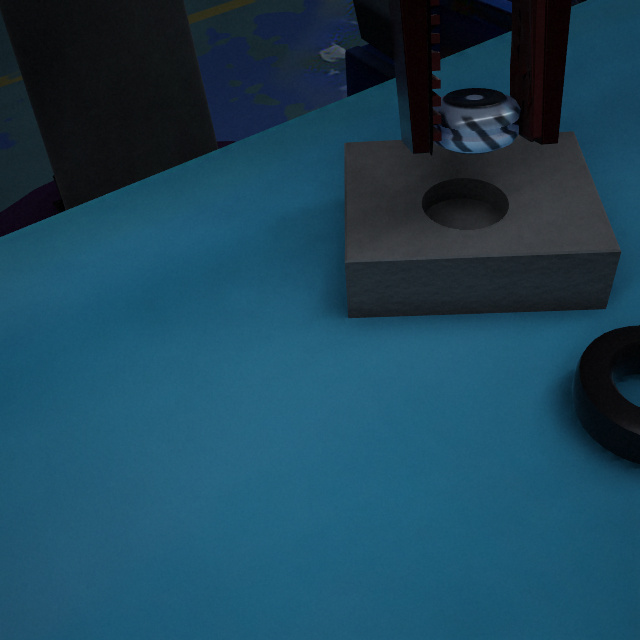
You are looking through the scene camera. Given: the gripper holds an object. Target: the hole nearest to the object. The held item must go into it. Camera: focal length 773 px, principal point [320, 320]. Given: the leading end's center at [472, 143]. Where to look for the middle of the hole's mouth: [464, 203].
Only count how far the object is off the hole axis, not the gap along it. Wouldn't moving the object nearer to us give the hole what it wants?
No
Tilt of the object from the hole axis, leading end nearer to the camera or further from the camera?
nearer
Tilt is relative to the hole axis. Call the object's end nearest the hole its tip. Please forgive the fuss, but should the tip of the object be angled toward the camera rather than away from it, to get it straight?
No
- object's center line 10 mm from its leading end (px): [474, 104]
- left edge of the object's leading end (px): [433, 143]
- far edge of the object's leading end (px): [474, 130]
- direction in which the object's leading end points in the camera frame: [0.07, 0.84, 0.54]
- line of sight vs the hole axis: 54°
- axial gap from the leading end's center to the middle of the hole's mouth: 21 mm
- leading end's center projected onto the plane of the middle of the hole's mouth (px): [467, 208]
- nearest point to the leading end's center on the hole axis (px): [469, 138]
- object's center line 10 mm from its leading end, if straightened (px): [475, 108]
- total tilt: 12°
